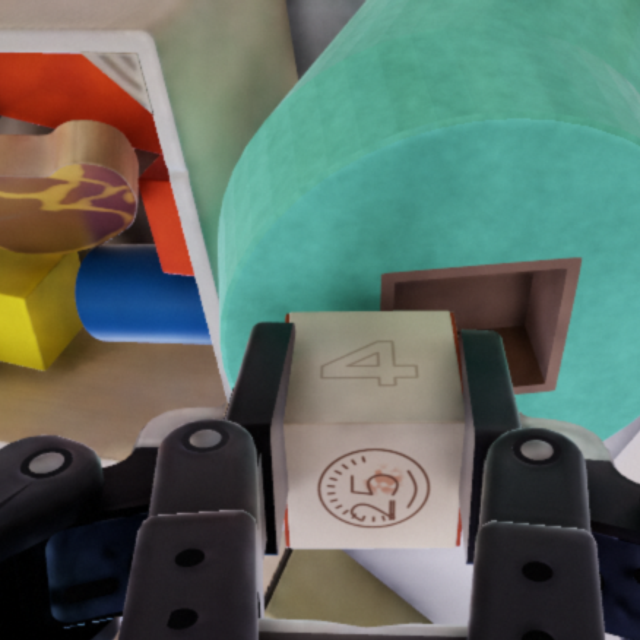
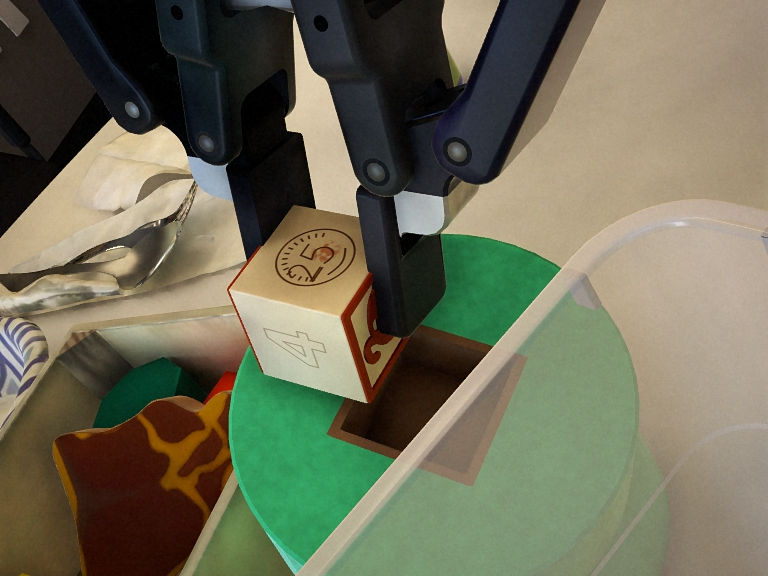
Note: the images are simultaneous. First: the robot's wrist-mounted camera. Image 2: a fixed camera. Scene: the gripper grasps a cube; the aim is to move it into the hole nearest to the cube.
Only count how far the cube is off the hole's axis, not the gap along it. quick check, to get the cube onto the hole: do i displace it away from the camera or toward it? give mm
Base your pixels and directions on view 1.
away from the camera, 5.8 mm
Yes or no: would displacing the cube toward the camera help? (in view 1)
No
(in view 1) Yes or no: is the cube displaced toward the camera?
Yes
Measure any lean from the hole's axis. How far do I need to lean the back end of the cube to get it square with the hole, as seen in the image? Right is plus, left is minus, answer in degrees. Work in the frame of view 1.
5°
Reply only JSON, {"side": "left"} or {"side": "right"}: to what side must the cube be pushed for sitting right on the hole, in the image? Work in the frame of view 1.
{"side": "right"}
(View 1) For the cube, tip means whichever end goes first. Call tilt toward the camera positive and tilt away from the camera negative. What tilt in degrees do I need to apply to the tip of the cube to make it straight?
+9°
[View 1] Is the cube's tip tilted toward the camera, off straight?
No.
